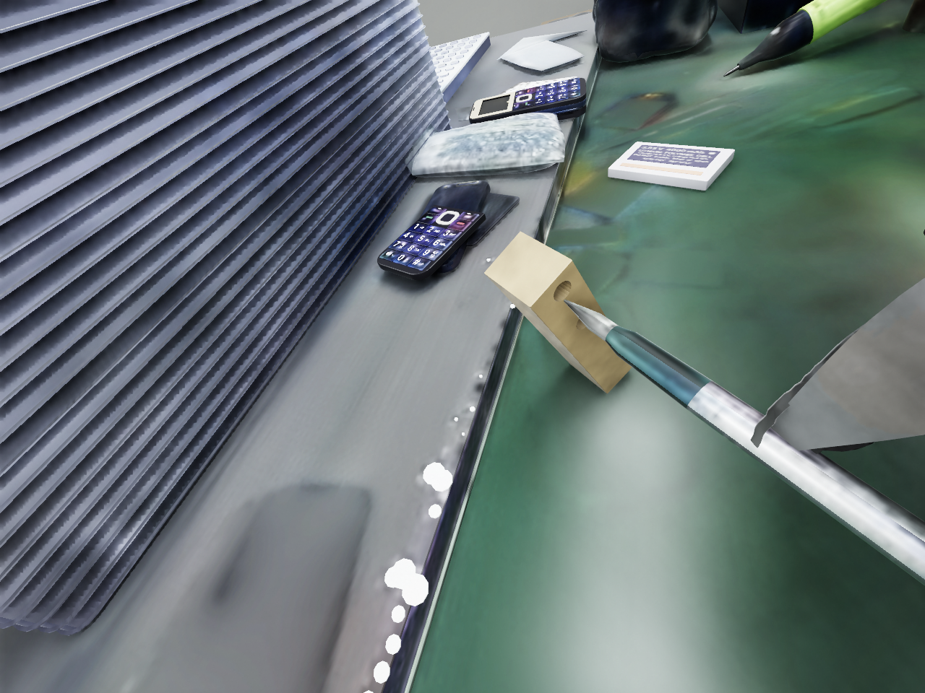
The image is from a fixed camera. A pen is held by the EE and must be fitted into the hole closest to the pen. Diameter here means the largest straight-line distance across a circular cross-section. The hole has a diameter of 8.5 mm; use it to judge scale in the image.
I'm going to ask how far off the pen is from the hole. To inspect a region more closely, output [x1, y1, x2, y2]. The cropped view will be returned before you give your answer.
[530, 260, 630, 360]
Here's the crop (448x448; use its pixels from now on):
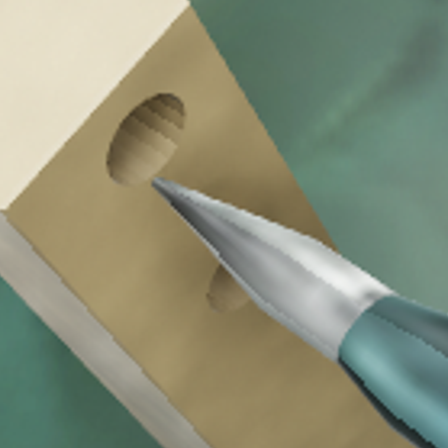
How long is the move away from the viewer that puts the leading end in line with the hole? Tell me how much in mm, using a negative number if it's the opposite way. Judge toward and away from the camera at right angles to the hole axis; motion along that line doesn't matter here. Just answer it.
-1.7
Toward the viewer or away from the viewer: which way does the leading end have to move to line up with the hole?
Toward
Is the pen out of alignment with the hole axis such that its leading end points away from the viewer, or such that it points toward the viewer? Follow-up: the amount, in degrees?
Toward, 5 degrees
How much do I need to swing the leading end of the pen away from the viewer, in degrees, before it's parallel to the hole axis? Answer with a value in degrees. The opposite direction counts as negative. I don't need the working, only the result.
5
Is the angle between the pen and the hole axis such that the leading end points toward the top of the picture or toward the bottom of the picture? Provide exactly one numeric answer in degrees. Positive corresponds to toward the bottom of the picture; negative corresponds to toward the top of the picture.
-1
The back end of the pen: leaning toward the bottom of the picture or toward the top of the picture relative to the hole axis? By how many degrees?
Down, 1 degree
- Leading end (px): [155, 181]
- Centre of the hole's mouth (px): [146, 140]
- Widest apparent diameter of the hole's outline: 107 px
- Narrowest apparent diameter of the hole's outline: 60 px
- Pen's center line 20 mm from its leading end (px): [343, 313]
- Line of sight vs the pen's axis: 60 degrees
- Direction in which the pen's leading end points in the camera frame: [-0.56, -0.58, 0.60]
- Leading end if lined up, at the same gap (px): [162, 150]
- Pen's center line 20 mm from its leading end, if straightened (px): [339, 302]
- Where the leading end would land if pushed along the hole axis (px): [139, 170]
